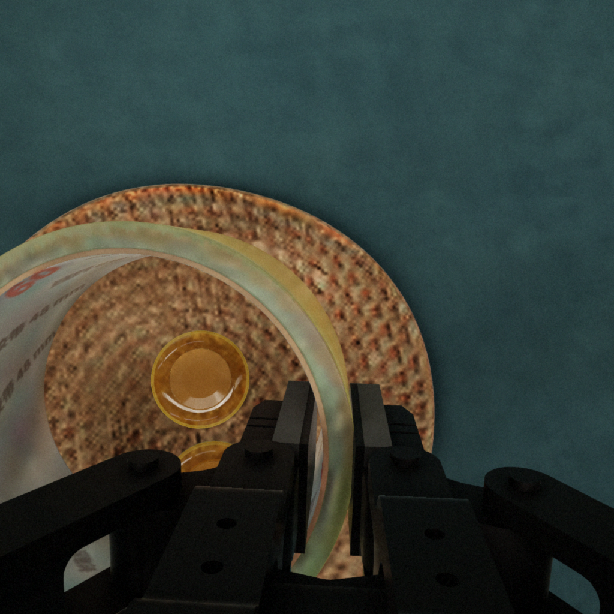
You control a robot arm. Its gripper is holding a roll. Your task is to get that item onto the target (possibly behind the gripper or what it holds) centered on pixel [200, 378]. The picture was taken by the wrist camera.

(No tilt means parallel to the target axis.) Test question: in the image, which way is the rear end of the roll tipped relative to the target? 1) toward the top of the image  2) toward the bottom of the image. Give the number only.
2
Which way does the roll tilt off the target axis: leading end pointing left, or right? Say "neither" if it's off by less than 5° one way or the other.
right
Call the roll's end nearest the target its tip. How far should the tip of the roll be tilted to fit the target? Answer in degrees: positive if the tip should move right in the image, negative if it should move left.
-10°
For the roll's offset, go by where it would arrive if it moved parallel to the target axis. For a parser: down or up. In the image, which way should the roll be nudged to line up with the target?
up
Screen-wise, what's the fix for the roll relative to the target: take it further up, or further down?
Take it further up on the screen.
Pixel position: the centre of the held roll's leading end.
[183, 394]
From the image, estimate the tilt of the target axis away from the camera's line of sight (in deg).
0
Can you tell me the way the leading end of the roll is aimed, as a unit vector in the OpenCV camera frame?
[0.03, -0.09, 1.00]
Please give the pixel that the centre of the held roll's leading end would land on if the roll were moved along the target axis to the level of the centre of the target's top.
[186, 392]
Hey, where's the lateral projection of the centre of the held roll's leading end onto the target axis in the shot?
[200, 378]
